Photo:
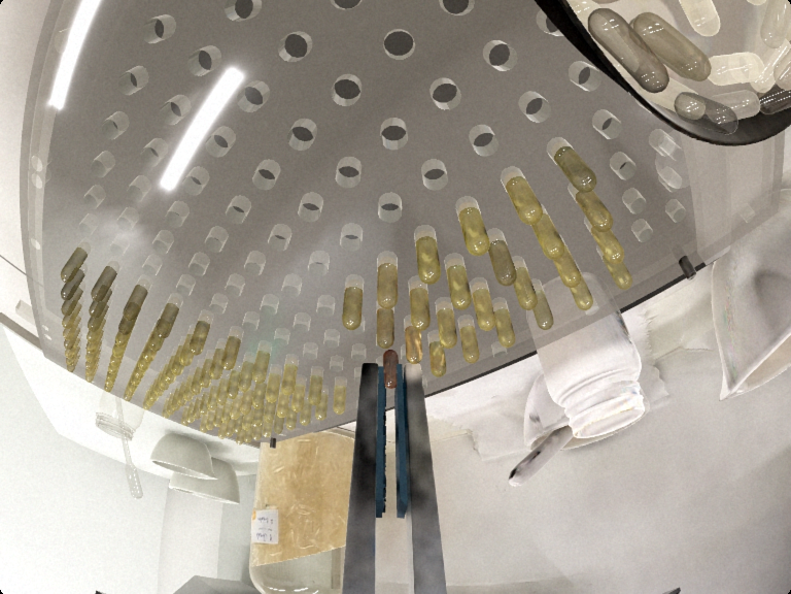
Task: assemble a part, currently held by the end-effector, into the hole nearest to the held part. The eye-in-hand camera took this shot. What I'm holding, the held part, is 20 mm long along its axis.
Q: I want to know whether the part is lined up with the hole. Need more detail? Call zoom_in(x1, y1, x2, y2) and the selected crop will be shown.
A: zoom_in(330, 310, 440, 420)
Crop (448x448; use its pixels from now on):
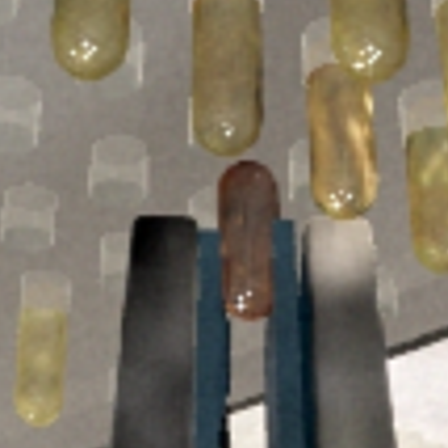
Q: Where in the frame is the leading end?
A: (246, 171)
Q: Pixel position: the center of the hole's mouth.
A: (221, 141)
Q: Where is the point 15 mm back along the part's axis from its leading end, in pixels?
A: (251, 276)
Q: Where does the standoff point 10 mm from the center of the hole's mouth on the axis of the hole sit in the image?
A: (221, 229)
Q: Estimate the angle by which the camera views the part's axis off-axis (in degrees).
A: 40 deg
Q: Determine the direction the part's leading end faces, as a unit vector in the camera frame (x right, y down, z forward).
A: [-0.04, -0.51, 0.86]
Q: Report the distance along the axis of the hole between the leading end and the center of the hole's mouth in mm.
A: 3.5 mm
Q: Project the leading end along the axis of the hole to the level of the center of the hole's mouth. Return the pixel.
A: (246, 141)
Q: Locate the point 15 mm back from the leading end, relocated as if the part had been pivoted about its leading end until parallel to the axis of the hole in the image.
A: (248, 308)
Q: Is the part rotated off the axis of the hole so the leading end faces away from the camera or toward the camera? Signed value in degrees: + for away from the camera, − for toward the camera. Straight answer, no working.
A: 20
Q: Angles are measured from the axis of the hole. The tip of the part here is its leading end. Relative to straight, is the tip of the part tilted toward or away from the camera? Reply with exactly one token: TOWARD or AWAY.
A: AWAY
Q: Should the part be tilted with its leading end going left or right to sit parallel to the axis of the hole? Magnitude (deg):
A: Right, 1 deg
